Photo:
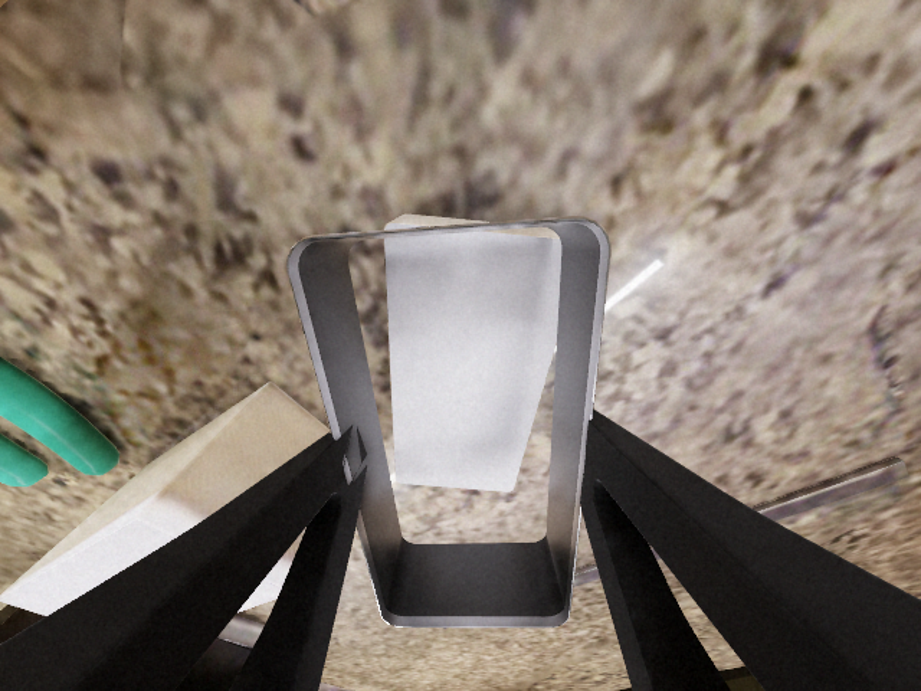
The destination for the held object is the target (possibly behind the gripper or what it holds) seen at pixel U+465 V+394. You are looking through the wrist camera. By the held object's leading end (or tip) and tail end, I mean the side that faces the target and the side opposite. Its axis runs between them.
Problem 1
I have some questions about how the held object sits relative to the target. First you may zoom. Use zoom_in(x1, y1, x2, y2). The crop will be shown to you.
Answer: zoom_in(200, 110, 740, 650)
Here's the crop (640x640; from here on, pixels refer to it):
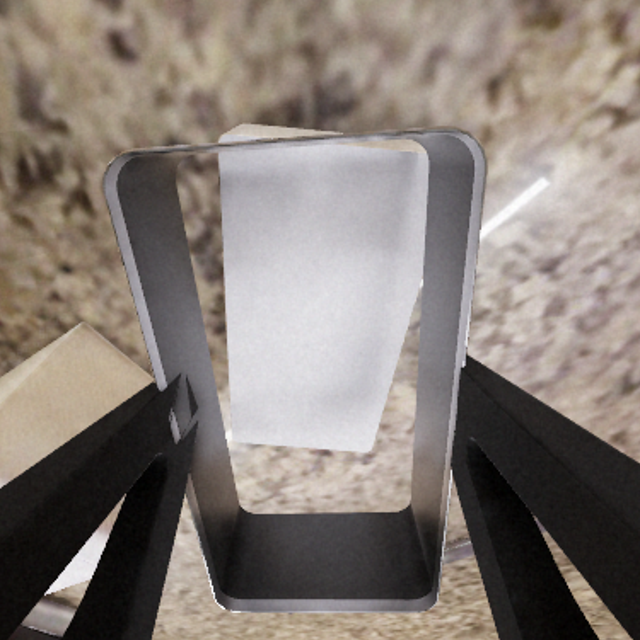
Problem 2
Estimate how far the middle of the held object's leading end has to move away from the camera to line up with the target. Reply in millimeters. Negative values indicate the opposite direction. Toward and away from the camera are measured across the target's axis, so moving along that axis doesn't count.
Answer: 0.2
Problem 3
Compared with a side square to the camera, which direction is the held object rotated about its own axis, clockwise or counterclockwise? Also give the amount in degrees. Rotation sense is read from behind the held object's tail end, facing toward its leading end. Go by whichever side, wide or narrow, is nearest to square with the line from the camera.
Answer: counterclockwise, 5.1°
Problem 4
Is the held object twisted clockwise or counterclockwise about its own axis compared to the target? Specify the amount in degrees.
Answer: counterclockwise, 9.2°
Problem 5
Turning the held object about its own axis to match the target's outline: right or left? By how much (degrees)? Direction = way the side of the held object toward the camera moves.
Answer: right, 9.2°
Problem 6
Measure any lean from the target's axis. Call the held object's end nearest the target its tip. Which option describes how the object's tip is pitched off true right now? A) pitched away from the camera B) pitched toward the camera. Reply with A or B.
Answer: A
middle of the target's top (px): (315, 336)
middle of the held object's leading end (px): (314, 368)
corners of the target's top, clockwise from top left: (215, 129), (462, 153), (371, 454), (229, 442)
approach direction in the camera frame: [0.03, -0.50, 0.86]
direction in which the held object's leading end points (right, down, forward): [0.03, -0.35, 0.93]
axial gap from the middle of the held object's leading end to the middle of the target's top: 12.4 mm
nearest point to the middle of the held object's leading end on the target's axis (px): (314, 369)
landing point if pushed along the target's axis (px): (314, 336)
